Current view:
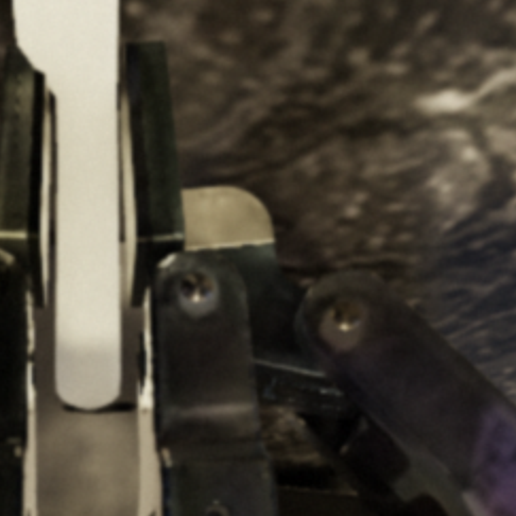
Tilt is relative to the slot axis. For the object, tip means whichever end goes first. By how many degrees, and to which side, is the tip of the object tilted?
5° to the left

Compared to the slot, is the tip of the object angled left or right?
Left.

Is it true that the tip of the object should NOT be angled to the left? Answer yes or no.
yes

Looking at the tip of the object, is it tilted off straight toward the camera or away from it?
Toward

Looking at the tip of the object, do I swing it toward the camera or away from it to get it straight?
Away

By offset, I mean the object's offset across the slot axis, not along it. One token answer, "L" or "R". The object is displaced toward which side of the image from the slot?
L

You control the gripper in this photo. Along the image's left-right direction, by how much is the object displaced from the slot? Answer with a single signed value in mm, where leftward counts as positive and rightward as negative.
+2.1 mm

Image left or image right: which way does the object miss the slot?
Image left
